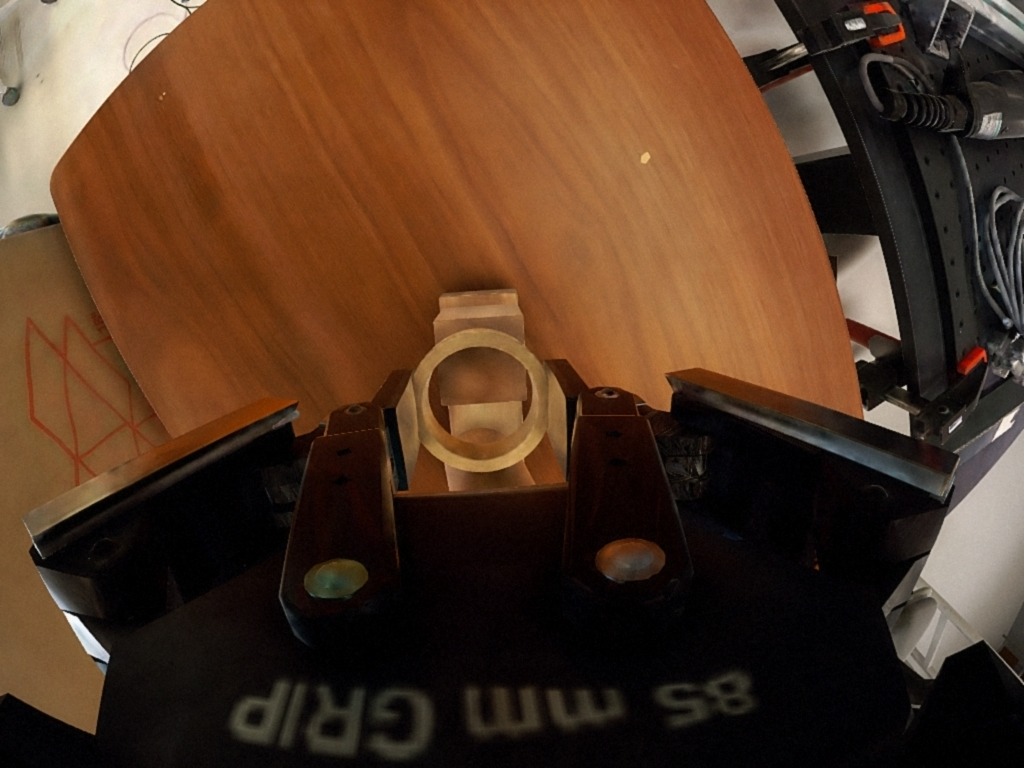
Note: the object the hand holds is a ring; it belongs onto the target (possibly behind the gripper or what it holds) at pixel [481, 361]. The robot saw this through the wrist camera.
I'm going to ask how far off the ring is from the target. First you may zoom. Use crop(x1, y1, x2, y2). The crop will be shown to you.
crop(370, 300, 580, 510)
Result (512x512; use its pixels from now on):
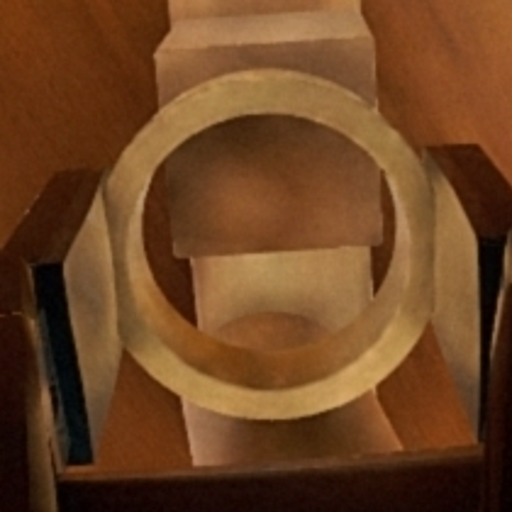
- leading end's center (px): x=269, y=227
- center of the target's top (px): x=270, y=150
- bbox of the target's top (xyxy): [151, 33, 384, 261]
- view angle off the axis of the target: 14.7 deg
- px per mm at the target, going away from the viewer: 7.5
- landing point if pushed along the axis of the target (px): x=269, y=214
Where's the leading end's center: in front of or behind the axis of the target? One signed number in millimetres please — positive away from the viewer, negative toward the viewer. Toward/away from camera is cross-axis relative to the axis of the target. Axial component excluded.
8.8
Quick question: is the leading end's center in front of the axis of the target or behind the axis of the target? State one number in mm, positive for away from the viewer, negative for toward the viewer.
8.8
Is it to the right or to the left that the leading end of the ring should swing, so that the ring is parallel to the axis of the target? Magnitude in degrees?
0.4 deg right
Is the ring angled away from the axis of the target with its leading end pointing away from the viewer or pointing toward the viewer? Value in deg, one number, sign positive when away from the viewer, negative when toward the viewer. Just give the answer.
6.9
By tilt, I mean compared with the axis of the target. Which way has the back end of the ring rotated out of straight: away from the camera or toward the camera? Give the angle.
Toward the camera, 6.9°
